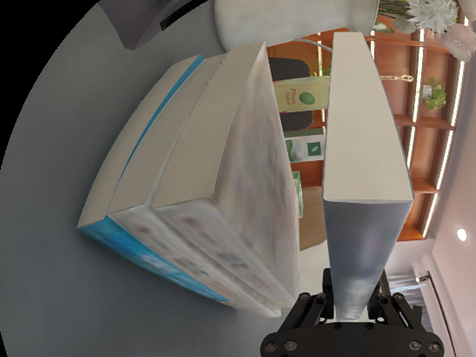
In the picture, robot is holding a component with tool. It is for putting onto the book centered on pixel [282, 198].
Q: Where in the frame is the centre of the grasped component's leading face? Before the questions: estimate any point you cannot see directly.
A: (336, 201)
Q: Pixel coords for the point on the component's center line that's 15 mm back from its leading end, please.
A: (354, 201)
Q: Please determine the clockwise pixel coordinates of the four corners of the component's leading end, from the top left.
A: (333, 31), (338, 201), (337, 326), (321, 201)
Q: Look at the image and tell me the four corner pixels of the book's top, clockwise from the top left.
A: (264, 40), (298, 199), (302, 306), (212, 196)
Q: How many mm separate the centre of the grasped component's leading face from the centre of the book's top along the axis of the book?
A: 46.1 mm
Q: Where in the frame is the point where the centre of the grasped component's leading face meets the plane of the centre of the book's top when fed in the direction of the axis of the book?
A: (280, 206)
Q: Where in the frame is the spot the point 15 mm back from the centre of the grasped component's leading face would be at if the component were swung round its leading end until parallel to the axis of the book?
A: (354, 200)
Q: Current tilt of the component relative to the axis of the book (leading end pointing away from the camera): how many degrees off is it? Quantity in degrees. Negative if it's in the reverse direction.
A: +5
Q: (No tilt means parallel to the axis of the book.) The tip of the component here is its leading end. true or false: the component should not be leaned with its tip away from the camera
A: true
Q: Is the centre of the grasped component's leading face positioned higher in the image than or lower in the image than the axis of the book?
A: lower
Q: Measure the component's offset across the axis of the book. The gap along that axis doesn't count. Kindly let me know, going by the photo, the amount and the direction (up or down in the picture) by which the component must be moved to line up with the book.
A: Up, 6.5 mm
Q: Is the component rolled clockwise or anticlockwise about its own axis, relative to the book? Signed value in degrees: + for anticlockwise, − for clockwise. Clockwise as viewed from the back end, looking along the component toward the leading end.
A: -3
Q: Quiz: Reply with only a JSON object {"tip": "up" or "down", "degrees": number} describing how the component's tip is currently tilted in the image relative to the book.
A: {"tip": "up", "degrees": 4}
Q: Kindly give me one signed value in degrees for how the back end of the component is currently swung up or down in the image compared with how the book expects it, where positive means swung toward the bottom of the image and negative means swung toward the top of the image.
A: +4°
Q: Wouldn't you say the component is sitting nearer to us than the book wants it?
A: Yes
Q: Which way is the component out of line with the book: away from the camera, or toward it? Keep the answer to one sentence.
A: It is out of line toward the camera.
